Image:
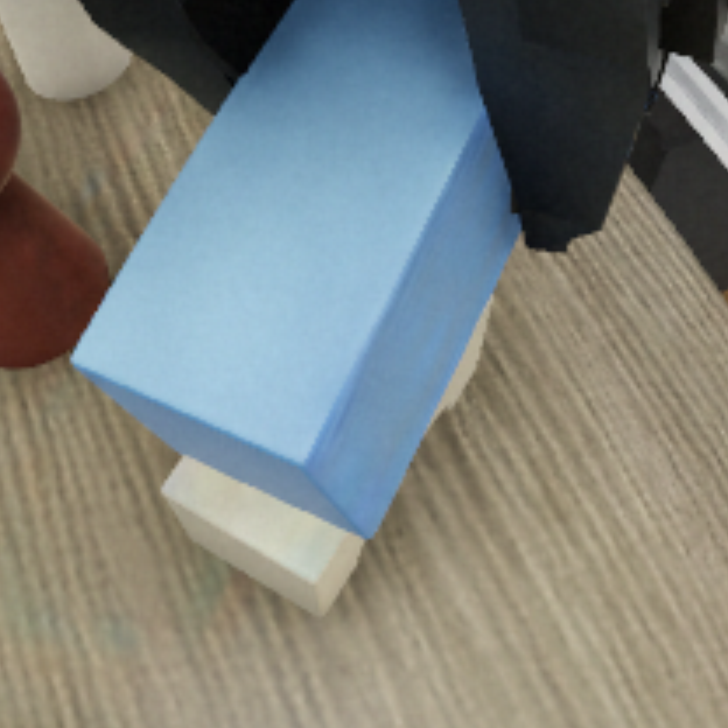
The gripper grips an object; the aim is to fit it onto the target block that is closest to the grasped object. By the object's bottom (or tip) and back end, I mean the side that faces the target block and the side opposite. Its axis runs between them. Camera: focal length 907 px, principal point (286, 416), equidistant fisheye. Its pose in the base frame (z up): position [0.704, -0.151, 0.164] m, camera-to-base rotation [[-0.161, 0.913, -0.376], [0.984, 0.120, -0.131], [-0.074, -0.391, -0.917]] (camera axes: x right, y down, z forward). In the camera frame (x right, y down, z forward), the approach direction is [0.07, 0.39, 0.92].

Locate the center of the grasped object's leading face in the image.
(375, 290)
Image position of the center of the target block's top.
(334, 385)
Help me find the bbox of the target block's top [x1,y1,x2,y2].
[155, 217, 498, 587]
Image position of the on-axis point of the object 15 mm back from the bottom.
(345, 227)
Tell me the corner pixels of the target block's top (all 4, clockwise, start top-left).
(349, 217), (498, 290), (315, 587), (155, 489)
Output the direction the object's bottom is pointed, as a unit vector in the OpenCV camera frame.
[0.31, 0.35, 0.88]
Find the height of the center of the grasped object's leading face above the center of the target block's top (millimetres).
35.9
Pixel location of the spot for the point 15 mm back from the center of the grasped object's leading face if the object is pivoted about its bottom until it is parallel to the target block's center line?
(376, 221)
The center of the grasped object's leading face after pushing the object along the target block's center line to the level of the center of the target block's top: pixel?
(372, 404)
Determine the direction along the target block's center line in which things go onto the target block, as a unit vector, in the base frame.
[0.00, 0.00, -1.00]
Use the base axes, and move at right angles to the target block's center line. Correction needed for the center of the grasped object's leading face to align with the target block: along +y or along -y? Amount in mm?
6.5 mm -y
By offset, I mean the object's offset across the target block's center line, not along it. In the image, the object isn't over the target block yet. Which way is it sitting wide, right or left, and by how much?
Right, 6.1 mm
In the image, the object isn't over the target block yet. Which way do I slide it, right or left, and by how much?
Left, 6.1 mm
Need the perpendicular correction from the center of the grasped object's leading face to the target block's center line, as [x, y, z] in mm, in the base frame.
[-2.6, -6.5, 0.0]
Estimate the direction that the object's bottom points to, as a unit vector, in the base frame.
[-0.06, 0.23, -0.97]
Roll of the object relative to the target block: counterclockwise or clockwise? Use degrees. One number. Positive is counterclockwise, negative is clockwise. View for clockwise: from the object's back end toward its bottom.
+3
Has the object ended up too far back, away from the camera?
No
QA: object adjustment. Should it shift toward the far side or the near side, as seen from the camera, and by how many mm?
Far side, 3.5 mm
